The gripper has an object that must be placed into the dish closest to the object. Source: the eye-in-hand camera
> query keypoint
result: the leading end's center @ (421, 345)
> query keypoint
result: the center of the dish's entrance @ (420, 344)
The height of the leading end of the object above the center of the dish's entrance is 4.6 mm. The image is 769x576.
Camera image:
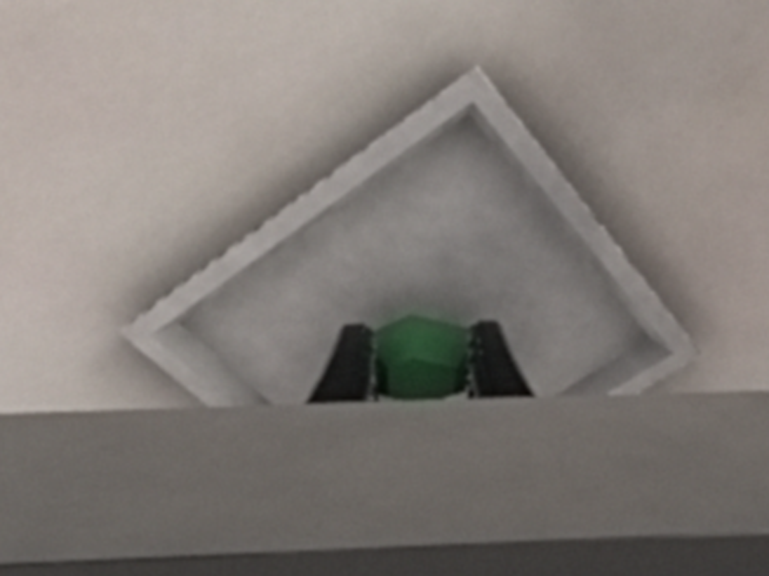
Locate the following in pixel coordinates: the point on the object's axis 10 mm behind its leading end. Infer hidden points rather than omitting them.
(420, 373)

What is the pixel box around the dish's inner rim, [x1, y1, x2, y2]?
[152, 103, 672, 528]

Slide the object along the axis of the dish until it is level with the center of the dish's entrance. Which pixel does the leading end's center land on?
(421, 331)

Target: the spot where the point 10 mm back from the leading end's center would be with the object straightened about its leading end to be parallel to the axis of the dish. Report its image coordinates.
(420, 376)

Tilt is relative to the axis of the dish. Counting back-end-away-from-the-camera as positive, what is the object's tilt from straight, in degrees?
-4 degrees

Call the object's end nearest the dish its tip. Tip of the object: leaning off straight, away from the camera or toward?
Away

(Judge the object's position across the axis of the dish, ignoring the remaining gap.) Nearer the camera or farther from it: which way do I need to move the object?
Farther from it.

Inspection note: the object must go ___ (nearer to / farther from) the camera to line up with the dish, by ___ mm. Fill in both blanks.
Farther from, 3 mm

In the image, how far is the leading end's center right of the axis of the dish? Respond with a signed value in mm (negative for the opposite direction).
0

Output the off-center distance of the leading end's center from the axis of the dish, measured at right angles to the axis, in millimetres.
3 mm
